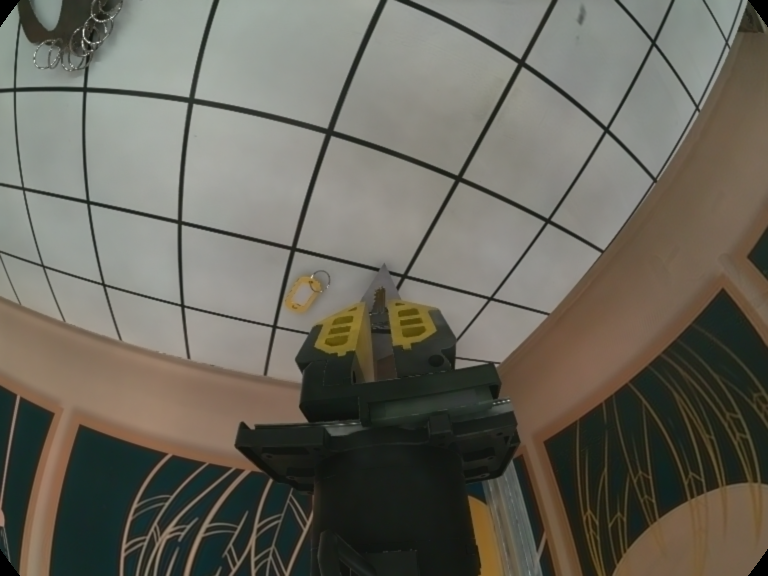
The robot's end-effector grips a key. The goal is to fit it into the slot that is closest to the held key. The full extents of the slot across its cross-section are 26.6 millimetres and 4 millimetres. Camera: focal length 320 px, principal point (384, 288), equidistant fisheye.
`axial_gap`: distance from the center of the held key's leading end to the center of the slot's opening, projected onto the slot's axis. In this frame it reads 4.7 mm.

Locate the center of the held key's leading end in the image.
(379, 327)

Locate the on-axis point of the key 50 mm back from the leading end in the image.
(378, 289)

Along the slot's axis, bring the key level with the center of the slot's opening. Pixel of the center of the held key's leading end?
(379, 331)

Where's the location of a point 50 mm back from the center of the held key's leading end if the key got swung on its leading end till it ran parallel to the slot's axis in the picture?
(379, 268)

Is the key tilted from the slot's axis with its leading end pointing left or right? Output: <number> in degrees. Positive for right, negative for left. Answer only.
0

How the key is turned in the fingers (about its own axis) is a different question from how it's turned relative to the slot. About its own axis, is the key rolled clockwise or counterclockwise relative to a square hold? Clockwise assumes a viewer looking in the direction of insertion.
Counterclockwise

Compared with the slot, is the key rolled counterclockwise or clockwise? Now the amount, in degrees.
Counterclockwise, 14°

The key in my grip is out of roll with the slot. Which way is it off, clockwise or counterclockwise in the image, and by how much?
Counterclockwise, by 14°.

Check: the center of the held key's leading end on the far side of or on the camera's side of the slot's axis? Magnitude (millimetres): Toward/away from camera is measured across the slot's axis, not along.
Camera's side, 0.5 mm

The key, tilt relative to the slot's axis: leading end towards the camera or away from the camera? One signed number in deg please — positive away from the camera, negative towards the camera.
17

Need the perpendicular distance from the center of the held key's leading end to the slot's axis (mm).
0.5 mm

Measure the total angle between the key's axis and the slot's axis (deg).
17°
